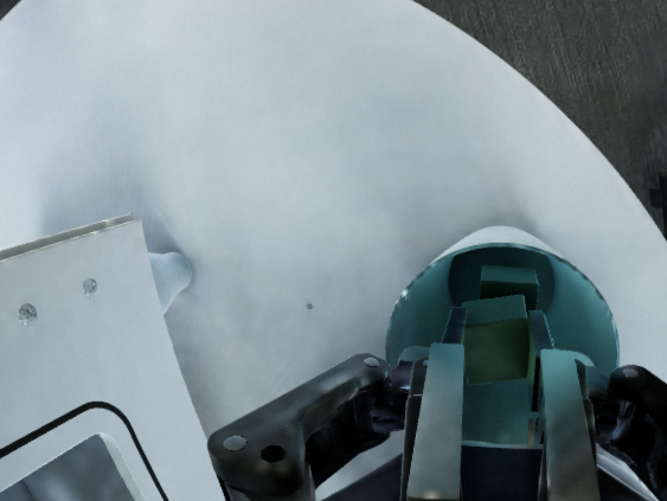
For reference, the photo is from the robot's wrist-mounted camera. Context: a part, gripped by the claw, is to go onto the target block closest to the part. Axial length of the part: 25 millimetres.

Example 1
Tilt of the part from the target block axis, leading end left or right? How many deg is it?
0 degrees

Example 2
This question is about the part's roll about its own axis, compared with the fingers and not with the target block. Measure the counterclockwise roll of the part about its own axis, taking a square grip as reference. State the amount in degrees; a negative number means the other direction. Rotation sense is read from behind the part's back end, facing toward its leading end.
12

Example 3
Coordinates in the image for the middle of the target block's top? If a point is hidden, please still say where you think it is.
(507, 310)

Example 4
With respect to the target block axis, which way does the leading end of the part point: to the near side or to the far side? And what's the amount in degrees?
1 degree to the near side

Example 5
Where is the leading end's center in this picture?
(497, 325)

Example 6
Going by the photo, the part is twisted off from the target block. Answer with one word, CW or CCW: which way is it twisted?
CCW

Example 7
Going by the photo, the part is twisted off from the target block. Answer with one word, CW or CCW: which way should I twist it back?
CW

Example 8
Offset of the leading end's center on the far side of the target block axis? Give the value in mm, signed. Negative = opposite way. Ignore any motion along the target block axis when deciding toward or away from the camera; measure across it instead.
2.5

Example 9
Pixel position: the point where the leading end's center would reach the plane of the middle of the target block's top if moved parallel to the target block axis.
(497, 315)

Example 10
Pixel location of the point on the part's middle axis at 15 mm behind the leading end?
(496, 341)
